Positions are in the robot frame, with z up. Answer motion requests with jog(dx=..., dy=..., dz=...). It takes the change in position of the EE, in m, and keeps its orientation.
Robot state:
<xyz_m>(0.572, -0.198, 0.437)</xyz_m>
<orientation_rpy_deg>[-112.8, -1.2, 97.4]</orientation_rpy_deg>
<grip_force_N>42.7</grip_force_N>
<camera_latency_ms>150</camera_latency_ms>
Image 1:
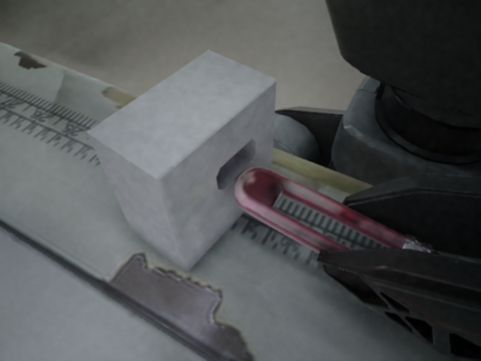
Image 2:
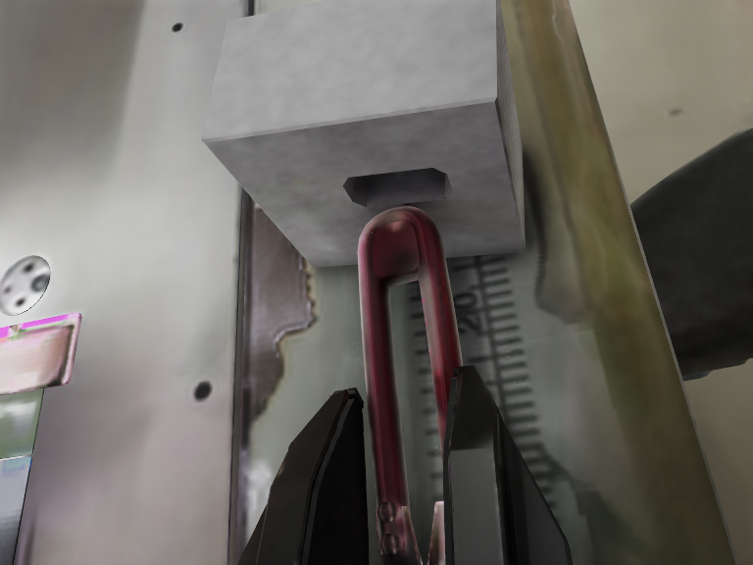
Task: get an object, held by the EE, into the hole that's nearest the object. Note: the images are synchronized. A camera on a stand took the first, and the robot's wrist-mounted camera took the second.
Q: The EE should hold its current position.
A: jog(dx=0.000, dy=0.000, dz=0.000)
